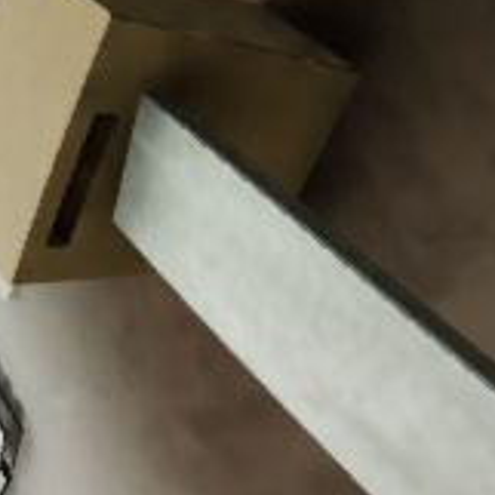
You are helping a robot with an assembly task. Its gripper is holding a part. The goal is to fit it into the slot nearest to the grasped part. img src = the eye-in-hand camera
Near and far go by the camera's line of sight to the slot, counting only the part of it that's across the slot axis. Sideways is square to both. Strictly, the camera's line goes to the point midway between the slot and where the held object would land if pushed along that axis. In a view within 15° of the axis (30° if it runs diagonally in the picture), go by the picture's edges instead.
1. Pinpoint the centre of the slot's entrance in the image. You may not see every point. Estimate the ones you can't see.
[80, 182]
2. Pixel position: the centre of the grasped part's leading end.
[135, 156]
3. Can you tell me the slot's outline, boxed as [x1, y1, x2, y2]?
[44, 112, 120, 247]
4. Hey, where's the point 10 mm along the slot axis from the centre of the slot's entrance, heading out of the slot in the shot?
[112, 217]
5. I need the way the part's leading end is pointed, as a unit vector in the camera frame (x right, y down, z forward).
[-0.61, -0.53, 0.58]
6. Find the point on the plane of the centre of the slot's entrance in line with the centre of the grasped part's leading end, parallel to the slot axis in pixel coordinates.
[131, 152]
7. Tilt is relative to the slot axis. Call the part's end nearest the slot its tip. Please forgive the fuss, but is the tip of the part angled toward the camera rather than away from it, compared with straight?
No
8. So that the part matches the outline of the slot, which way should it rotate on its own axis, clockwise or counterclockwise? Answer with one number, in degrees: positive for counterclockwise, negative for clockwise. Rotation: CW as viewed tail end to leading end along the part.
-10
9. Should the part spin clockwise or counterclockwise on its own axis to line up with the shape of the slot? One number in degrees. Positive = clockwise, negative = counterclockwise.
10
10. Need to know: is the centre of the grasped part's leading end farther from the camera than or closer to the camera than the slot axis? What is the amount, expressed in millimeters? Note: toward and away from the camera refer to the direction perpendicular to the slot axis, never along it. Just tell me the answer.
3.4 mm farther
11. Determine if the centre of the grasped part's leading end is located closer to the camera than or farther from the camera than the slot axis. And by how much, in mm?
3.4 mm farther
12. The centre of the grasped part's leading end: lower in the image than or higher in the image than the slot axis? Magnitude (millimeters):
9.3 mm higher
